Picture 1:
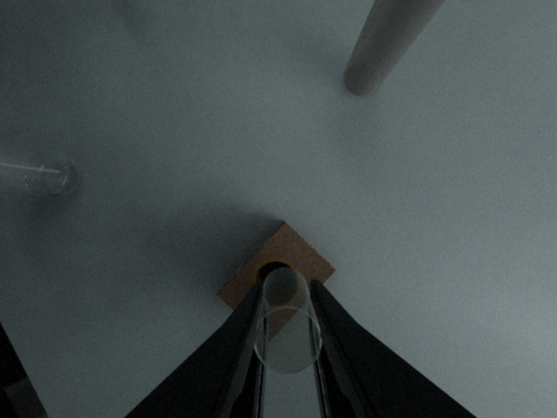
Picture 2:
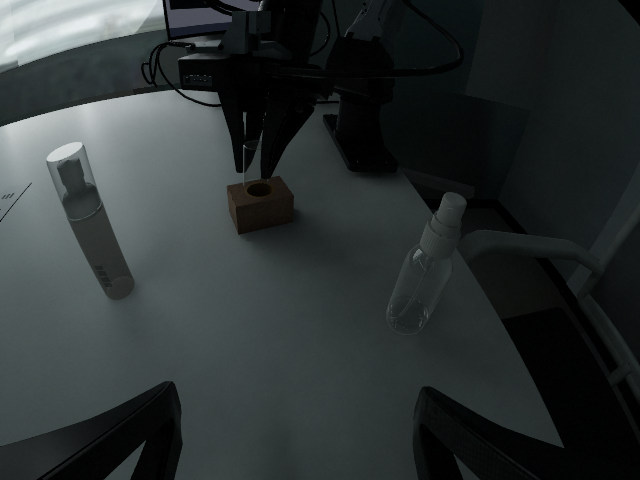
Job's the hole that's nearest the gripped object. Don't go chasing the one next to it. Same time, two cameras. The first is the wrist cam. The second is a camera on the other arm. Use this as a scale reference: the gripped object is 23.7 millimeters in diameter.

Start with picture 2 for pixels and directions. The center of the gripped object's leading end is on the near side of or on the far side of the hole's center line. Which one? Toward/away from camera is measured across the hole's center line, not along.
Far side

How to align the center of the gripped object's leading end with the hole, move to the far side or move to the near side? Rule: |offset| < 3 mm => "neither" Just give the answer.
Near side

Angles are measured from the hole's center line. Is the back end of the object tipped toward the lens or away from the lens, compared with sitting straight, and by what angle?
Away from the lens, 3°

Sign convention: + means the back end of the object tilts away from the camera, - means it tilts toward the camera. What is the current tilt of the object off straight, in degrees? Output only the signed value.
+3

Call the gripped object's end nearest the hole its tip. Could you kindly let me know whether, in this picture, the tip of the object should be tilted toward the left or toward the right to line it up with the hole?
The tip should be tilted toward the right.

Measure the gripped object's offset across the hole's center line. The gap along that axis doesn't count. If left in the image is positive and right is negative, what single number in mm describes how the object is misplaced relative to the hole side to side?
+4 mm

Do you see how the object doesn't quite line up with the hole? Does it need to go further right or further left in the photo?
It needs to go further right.
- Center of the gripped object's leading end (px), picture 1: (285, 289)
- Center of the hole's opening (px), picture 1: (276, 283)
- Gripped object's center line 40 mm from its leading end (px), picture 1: (287, 339)
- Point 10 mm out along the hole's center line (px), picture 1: (275, 290)
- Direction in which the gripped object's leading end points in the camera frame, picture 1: [0.02, -0.02, 1.00]
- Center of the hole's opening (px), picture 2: (259, 189)
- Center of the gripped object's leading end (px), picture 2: (255, 183)
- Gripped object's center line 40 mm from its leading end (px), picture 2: (256, 145)
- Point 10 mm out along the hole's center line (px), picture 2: (259, 180)
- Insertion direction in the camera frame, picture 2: [-0.08, 0.75, 0.65]
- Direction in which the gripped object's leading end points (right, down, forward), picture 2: [-0.10, 0.79, 0.61]
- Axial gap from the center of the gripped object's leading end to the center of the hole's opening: 4 mm
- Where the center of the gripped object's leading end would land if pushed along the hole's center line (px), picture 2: (255, 187)
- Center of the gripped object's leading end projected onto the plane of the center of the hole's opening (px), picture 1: (285, 286)
